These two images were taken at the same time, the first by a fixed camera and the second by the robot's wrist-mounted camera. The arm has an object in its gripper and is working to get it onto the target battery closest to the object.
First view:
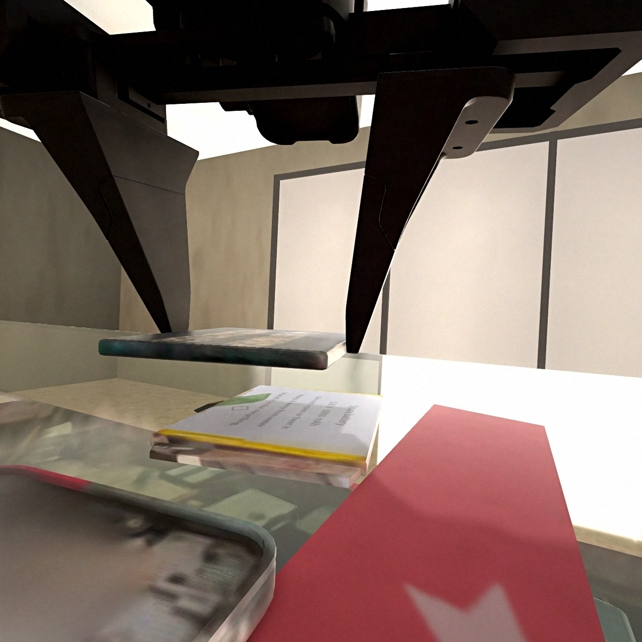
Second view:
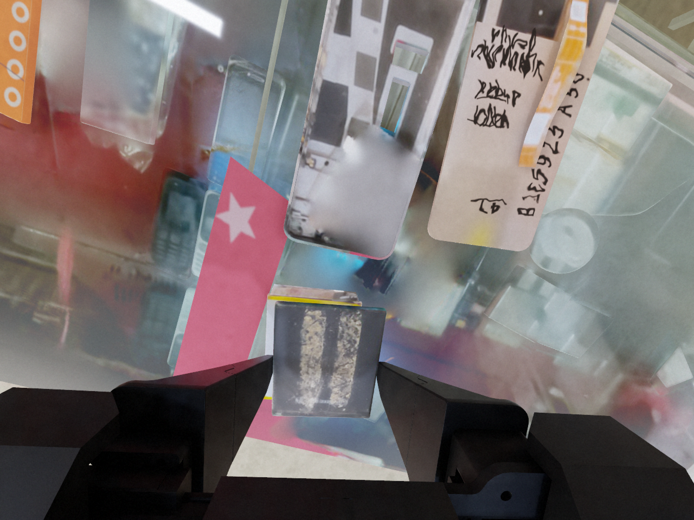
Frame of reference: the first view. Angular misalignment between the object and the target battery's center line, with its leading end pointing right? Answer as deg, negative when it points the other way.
0.7
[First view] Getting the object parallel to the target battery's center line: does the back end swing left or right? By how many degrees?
Right, 0.7 degrees
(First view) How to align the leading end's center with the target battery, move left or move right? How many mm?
Right, 13.9 mm
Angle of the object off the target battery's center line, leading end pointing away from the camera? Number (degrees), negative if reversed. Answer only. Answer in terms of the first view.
0.9
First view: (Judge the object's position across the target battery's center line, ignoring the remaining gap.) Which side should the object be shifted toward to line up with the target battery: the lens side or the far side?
the far side
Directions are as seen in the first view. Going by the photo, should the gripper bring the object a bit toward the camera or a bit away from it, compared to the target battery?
A bit away from the camera, 9.4 mm.
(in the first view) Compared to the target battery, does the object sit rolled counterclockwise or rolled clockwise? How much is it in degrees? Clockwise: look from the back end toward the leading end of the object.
Counterclockwise, 1.2 degrees
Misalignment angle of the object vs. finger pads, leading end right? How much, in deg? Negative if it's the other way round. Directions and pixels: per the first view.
1.5
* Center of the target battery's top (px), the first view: [295, 409]
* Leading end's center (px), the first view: [258, 348]
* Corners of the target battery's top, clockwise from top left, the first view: [148, 433], [259, 383], [385, 395], [369, 461]
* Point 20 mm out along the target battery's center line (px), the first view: [298, 355]
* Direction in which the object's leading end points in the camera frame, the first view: [-0.04, 1.00, 0.03]
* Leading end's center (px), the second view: [326, 361]
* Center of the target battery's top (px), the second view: [309, 354]
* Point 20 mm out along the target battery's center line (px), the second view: [307, 375]
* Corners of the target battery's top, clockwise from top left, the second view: [265, 295], [362, 303], [347, 404], [262, 400]
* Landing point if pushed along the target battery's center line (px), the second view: [326, 338]
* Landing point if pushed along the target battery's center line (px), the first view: [255, 415]
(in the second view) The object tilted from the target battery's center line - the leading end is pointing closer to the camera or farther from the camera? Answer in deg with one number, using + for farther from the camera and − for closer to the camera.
1.1
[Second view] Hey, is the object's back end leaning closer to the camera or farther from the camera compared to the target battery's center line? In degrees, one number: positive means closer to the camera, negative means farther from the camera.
1.1
